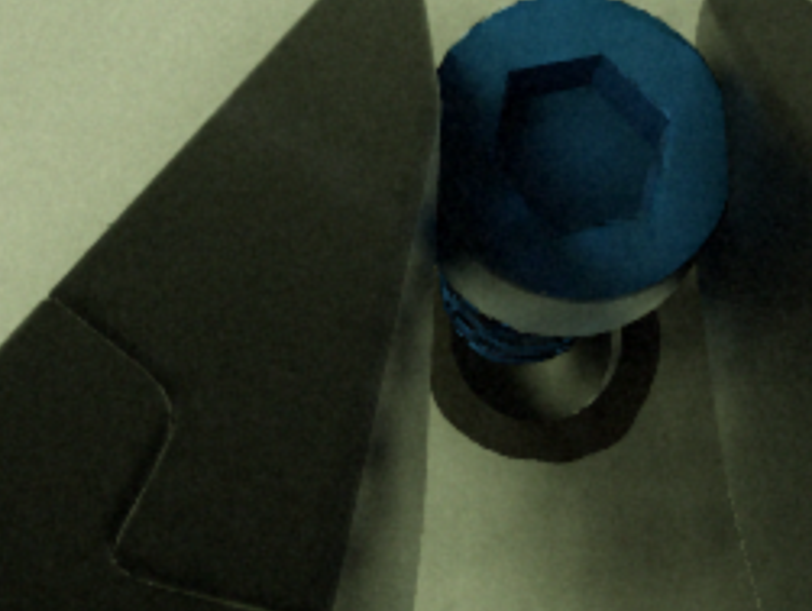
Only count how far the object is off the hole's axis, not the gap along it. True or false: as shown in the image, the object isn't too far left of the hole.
False
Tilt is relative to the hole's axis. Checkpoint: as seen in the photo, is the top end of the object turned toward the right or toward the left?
right
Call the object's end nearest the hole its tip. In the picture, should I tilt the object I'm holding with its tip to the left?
No
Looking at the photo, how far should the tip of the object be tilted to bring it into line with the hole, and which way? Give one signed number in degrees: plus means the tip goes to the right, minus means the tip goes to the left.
4°
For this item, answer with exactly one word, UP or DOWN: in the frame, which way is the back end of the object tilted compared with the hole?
UP
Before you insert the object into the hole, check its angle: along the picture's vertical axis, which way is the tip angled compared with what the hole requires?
Down
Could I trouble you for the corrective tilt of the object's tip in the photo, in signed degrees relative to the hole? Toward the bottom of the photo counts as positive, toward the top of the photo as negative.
-8°
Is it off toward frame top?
Yes
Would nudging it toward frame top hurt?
Yes
